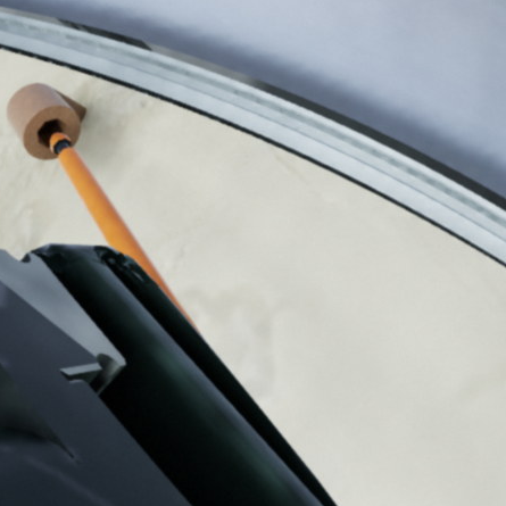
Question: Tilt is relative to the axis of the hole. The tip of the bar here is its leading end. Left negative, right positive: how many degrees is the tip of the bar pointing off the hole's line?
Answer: 3°

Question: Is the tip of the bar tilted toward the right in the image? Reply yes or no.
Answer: yes
